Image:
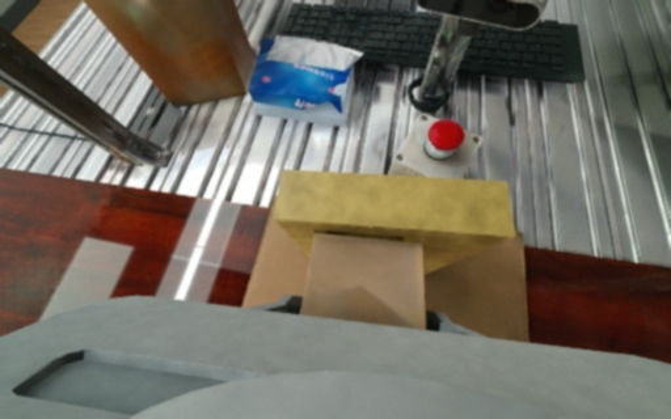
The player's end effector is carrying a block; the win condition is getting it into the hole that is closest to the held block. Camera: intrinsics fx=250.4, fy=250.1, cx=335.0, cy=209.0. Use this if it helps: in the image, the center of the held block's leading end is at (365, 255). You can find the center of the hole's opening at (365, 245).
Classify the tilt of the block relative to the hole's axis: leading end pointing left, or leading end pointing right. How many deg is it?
right, 1°

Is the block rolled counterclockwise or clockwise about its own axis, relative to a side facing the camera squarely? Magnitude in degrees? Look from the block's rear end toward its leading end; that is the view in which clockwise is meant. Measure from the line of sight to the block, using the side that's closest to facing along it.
clockwise, 1°

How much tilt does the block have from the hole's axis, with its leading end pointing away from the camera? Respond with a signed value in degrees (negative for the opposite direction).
8

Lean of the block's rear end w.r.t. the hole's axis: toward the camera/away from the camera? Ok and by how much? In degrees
toward, 8°

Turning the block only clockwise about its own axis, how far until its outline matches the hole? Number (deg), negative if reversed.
0

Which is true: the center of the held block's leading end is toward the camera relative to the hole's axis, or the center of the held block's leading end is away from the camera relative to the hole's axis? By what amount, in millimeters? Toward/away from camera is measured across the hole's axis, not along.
Can't tell exactly from this view: somewhere between 15 mm toward and 2 mm away. A closer look or another angle would help.
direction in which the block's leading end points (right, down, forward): [0.13, -0.87, 0.47]
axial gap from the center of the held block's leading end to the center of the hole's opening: 7 mm
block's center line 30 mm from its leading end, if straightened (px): (362, 304)
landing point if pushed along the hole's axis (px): (365, 244)
